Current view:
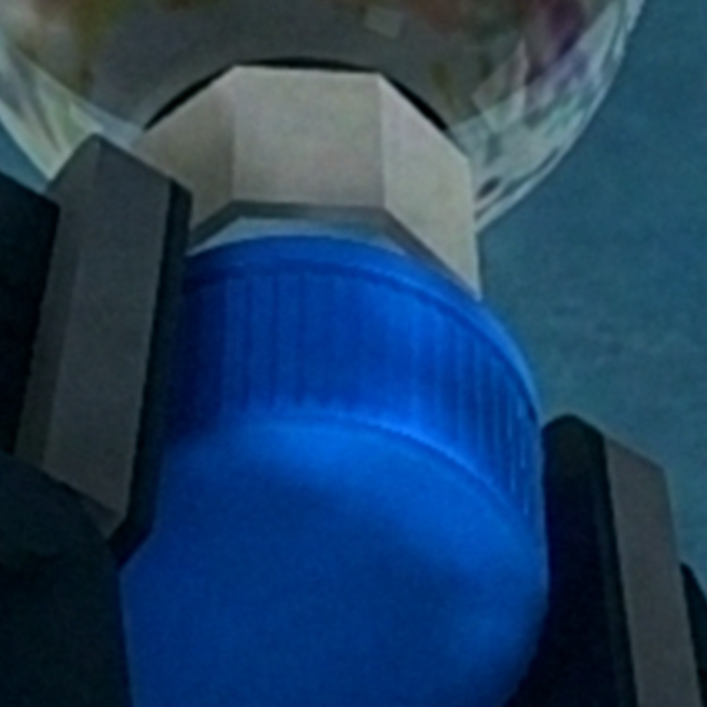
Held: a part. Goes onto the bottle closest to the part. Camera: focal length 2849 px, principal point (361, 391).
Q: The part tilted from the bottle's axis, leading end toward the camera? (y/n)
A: no

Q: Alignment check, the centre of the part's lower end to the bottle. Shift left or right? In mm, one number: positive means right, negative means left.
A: 0
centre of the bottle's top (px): (296, 342)
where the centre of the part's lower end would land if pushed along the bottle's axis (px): (297, 324)
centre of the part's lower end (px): (297, 436)

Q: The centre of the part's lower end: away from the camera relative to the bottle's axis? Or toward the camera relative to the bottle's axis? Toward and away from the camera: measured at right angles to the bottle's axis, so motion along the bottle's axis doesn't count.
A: toward

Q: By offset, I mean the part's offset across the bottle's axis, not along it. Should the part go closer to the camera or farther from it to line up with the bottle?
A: Farther
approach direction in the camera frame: [-0.02, -0.67, 0.75]
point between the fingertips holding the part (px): (293, 456)
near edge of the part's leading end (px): (297, 231)
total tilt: 7 deg
